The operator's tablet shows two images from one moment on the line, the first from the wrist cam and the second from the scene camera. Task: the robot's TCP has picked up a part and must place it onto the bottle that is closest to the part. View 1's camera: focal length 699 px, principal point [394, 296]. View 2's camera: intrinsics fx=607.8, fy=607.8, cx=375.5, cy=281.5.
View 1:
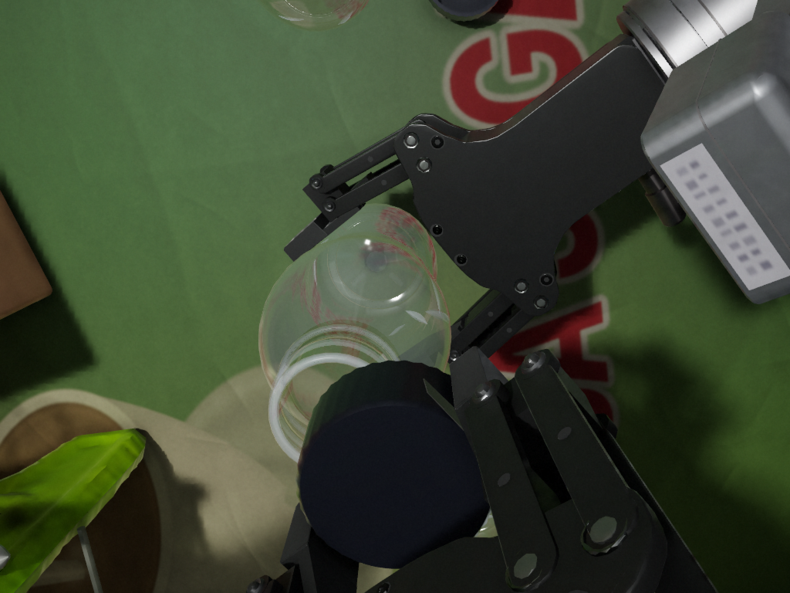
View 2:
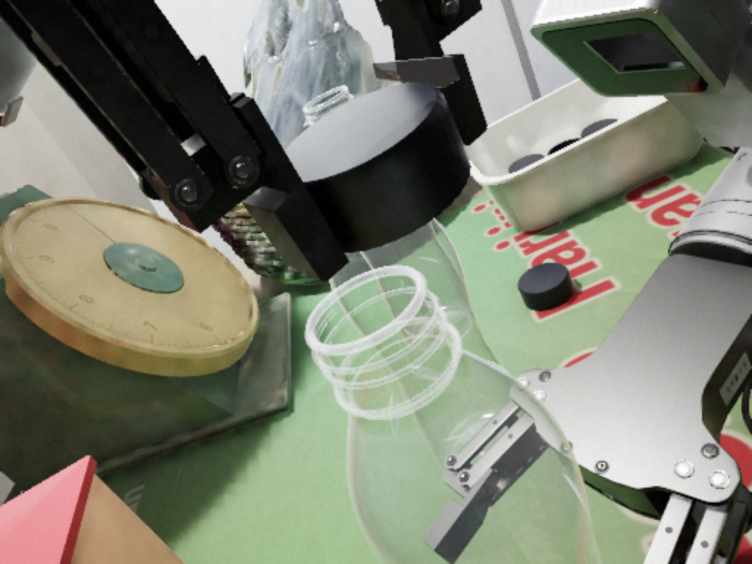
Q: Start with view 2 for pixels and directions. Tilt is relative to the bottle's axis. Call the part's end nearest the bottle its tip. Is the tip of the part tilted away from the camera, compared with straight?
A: Yes
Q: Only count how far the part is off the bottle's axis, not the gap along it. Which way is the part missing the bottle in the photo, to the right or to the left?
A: It's missing it to the right.
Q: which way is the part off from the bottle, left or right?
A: right
